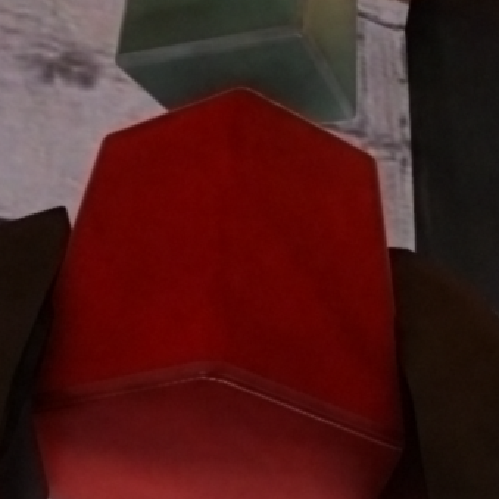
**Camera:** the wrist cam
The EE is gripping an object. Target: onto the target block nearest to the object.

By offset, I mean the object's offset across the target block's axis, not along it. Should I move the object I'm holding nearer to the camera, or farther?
I should move it nearer.

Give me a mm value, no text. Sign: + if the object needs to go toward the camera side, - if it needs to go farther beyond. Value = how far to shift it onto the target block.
1.7

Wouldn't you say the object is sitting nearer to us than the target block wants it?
No

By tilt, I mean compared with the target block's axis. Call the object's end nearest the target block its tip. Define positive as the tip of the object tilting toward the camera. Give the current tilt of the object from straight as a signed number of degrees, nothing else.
-24.2

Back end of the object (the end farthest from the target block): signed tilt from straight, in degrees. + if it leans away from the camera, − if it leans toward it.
-24.2°

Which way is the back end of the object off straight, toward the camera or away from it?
Toward the camera, by 24.2°.
